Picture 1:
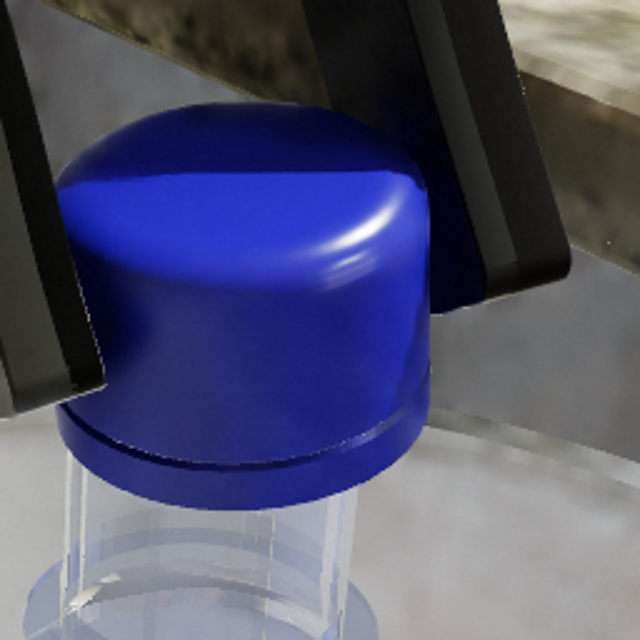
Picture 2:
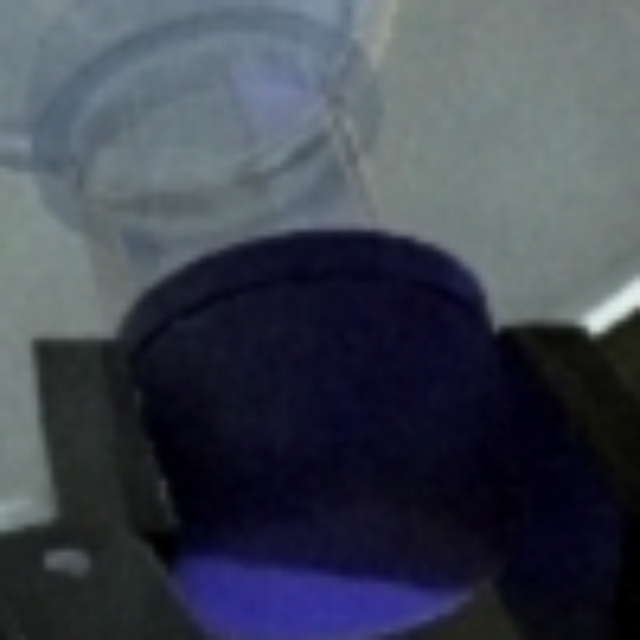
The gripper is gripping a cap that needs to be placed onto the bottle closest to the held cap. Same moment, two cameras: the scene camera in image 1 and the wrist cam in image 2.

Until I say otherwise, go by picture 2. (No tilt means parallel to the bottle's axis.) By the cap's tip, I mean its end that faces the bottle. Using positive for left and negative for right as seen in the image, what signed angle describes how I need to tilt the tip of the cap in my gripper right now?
7°
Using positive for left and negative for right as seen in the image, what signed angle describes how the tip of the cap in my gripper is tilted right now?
-7°
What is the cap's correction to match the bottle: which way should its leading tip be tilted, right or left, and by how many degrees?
Left, 7 degrees
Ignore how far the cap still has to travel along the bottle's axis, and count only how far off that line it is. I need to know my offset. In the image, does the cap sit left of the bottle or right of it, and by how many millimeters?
Right of it, 3 mm
